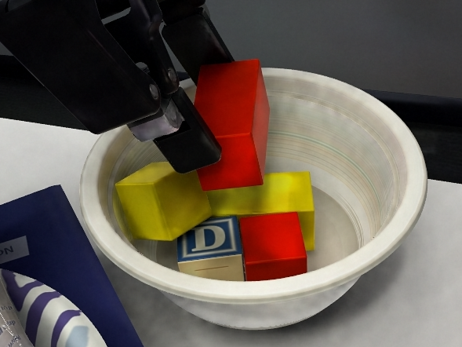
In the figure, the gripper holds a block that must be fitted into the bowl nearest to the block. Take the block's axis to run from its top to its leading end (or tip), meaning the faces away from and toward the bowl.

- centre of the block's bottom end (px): (238, 147)
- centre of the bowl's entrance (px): (251, 161)
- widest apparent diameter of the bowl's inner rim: 308 px
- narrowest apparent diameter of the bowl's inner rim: 202 px
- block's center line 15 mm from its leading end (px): (233, 122)
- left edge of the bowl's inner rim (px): (99, 174)
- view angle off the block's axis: 51°
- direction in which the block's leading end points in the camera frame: [0.16, 0.78, 0.60]
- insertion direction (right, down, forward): [0.06, 0.79, 0.61]
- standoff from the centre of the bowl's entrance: 2.8 mm
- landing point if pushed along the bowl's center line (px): (238, 152)
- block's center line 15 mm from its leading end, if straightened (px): (236, 122)

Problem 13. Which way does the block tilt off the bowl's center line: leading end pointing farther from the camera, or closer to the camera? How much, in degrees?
1° closer

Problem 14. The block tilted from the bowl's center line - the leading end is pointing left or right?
right

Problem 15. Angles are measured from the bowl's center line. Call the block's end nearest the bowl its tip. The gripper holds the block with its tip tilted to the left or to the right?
The tip is tilted to the right.

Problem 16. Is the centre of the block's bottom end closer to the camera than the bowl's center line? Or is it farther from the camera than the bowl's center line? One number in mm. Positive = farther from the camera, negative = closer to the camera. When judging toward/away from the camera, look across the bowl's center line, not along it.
7.5

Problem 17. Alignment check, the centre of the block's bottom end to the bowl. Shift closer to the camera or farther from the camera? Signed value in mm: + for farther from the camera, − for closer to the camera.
-7.5
